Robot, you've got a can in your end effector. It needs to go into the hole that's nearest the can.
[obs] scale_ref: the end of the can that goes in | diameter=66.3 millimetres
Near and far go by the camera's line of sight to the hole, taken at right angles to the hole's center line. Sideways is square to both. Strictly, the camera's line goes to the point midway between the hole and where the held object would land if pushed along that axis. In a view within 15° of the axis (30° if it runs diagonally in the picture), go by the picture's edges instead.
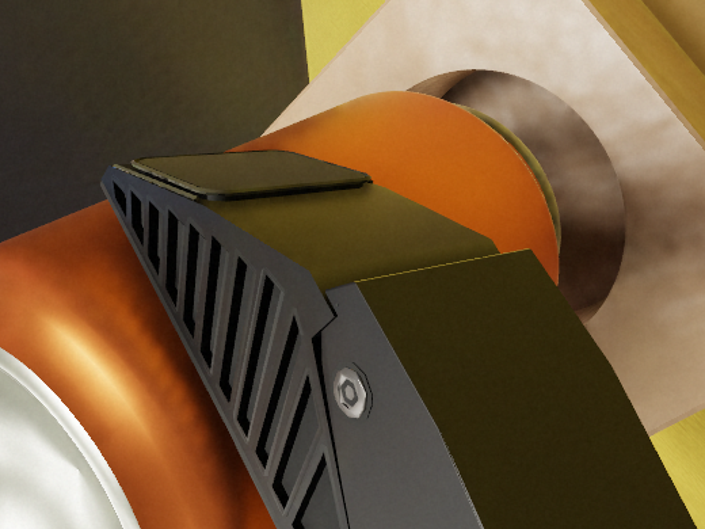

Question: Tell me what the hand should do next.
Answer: Swing the can's back end 4° up in the image and 7° toward the camera, pivoting on its leading end. Move the can 3.2 mm down in the image. Then push it straight in.
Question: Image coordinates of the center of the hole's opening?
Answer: (476, 217)
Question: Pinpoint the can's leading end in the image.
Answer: (449, 216)
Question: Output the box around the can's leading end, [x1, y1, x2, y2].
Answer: [353, 100, 562, 324]
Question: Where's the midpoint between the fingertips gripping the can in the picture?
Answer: (116, 285)
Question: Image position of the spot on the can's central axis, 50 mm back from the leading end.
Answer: (319, 305)
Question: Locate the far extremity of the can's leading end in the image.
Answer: (371, 257)
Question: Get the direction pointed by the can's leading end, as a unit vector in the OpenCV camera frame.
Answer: [0.57, -0.33, 0.75]
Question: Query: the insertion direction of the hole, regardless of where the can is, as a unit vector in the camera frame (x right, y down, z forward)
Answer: [0.53, -0.22, 0.82]
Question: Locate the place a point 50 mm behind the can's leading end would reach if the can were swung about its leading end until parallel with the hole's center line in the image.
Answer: (331, 277)
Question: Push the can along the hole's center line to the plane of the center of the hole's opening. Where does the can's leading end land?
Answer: (467, 207)
